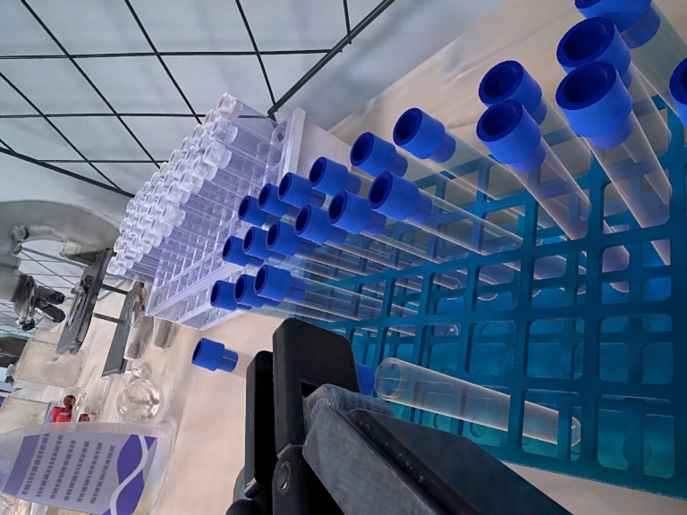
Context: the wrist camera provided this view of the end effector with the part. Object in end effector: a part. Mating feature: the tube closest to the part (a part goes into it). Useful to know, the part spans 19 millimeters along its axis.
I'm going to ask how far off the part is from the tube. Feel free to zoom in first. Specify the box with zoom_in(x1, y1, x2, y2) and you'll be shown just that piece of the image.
zoom_in(320, 350, 420, 450)
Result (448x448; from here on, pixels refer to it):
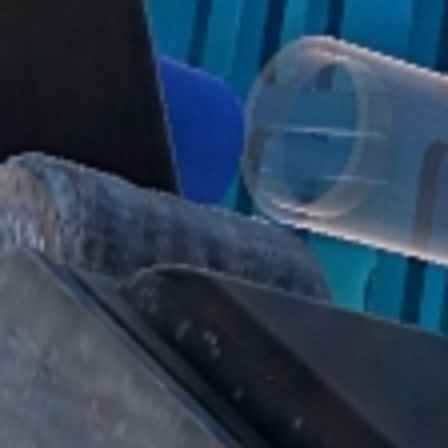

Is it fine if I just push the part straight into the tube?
No. Tilt the part's rear end 4 degrees toward the bottom of the picture and 10 degrees nearer to the camera, pivoting on its leading end. Shift the part 3.4 mm toward the top of the picture and 6.5 mm nearer to the camera. Then slide it straight in.

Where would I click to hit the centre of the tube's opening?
(302, 127)

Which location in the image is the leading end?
(206, 157)

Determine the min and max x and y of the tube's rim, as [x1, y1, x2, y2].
[249, 51, 358, 207]

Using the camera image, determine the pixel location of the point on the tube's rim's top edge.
(321, 50)

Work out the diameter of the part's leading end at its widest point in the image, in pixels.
158

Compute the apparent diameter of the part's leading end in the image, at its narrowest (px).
76

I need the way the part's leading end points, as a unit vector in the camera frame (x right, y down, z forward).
[0.84, 0.40, 0.37]

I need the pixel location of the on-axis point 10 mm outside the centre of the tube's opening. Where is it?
(184, 94)

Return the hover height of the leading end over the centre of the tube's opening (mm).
1.7

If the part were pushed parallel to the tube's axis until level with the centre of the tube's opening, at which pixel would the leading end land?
(225, 162)
